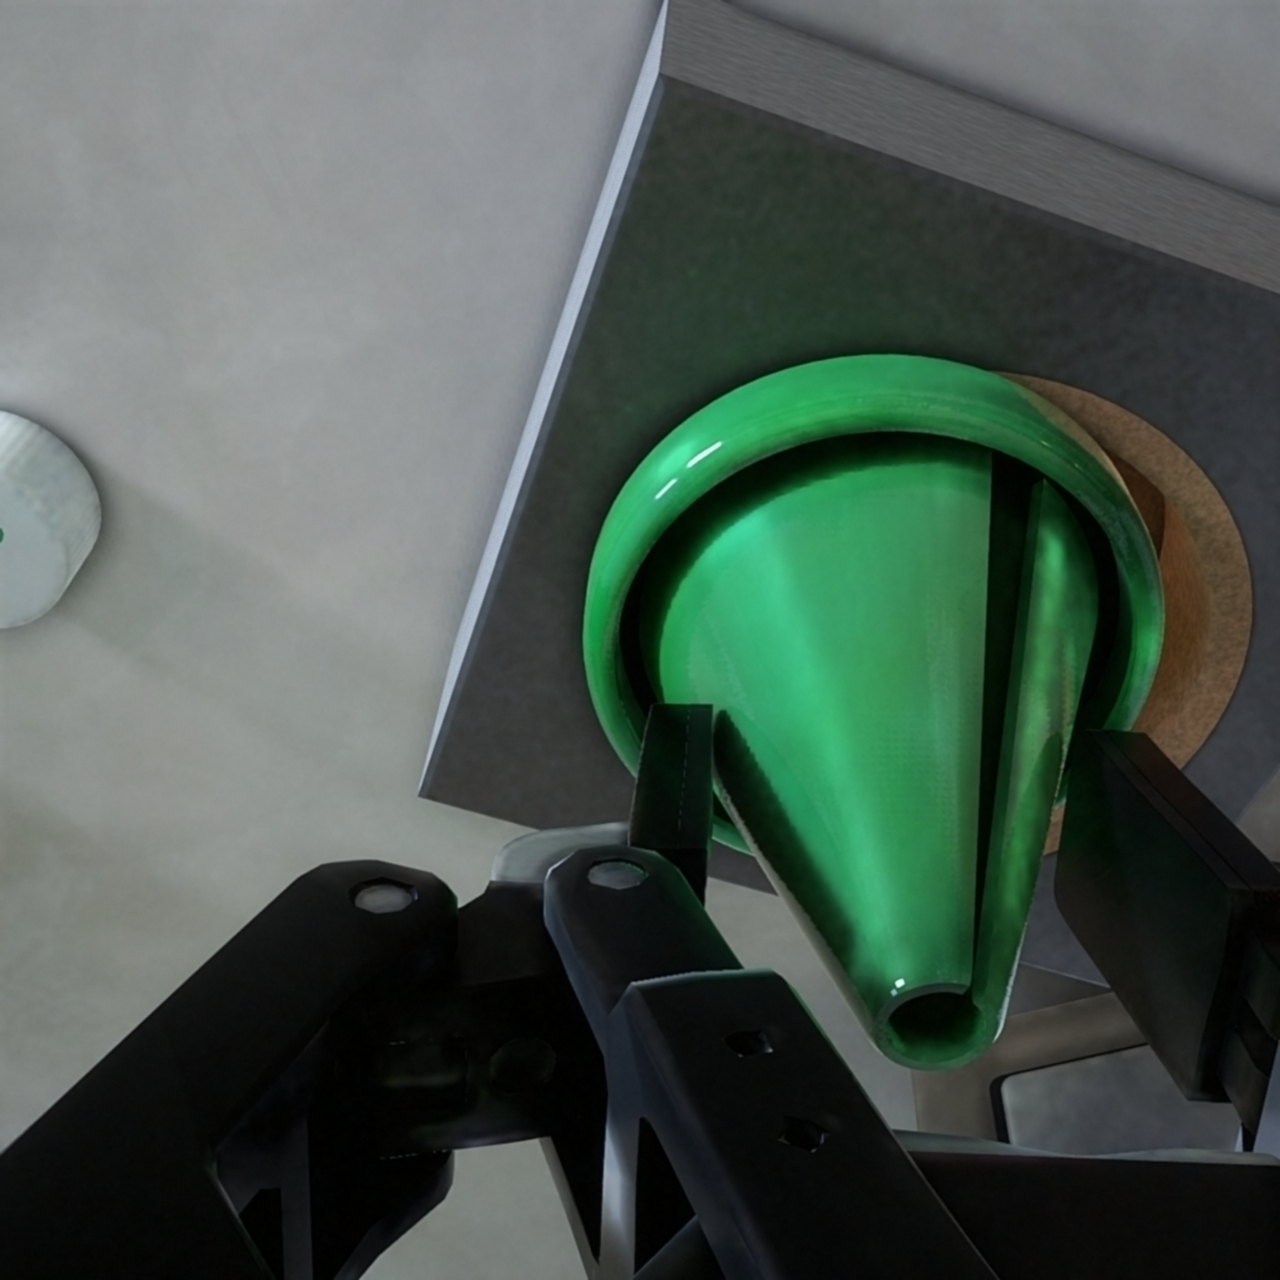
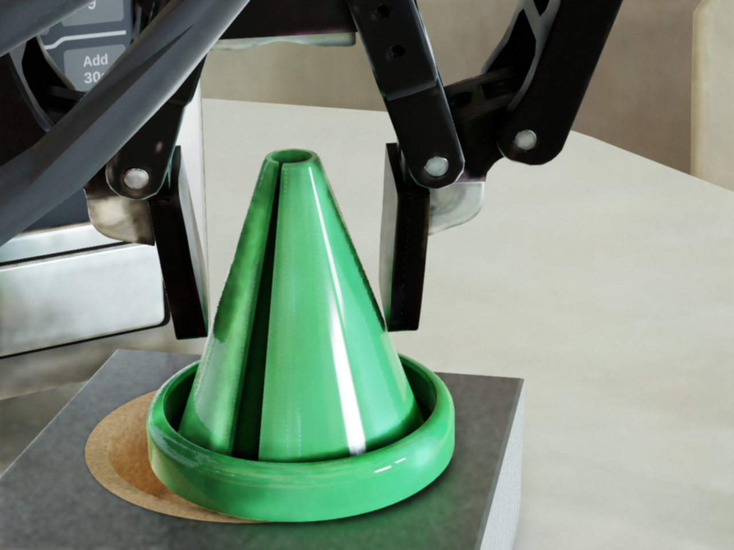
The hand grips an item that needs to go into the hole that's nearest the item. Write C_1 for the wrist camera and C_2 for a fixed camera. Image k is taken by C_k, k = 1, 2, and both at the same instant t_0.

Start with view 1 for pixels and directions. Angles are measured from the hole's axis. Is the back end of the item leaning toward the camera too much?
Yes
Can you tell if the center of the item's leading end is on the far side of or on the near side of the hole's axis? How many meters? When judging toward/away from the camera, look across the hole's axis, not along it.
0.0095 m to the near side
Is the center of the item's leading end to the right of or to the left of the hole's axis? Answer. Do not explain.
left
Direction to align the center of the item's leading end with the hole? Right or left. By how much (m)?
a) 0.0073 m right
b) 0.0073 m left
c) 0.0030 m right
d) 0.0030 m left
a
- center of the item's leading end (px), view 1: x=863, y=612
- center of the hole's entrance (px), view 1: x=927, y=653
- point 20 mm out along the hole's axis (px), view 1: x=945, y=753
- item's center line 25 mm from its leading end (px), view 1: x=884, y=731
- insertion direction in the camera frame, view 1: [0.05, -0.59, 0.81]
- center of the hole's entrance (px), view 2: x=260, y=439
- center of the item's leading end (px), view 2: x=302, y=443
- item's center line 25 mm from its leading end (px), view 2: x=298, y=344
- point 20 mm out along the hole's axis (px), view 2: x=258, y=360
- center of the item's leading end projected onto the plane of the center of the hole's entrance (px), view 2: x=302, y=451
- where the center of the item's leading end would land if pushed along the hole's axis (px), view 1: x=862, y=603
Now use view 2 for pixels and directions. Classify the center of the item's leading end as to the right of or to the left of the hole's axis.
right
